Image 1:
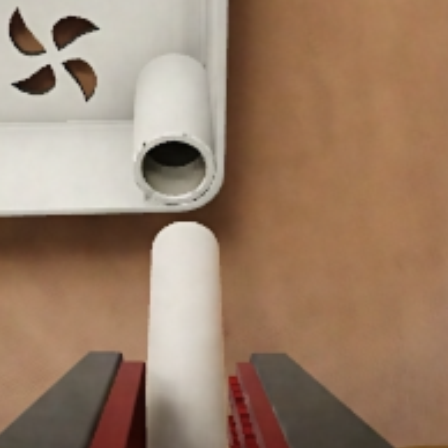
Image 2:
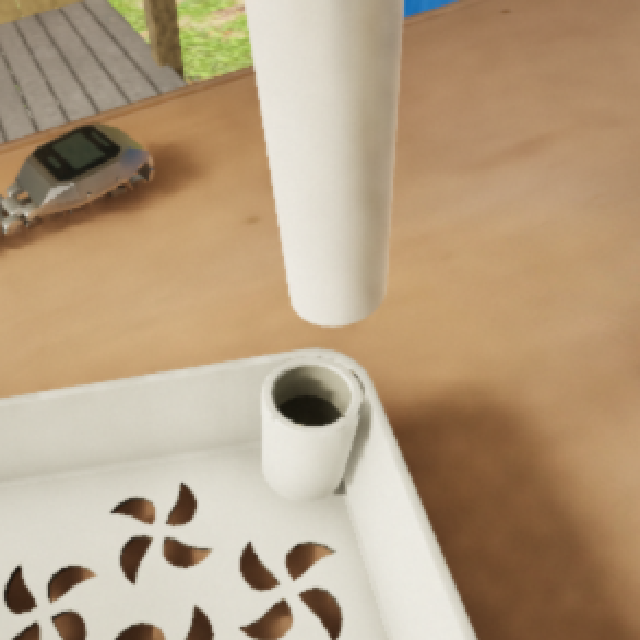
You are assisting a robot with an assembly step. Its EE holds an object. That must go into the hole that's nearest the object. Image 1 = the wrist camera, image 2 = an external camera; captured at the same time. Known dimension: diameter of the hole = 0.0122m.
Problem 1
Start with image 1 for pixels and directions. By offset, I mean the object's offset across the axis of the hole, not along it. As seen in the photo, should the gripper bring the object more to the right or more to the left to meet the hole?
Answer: It should bring it more to the left.
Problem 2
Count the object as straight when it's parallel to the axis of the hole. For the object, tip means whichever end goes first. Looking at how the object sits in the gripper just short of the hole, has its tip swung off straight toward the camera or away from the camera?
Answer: Its tip has swung 9° away from the camera.
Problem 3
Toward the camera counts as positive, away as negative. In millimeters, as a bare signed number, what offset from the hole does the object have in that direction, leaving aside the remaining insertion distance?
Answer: -2.2
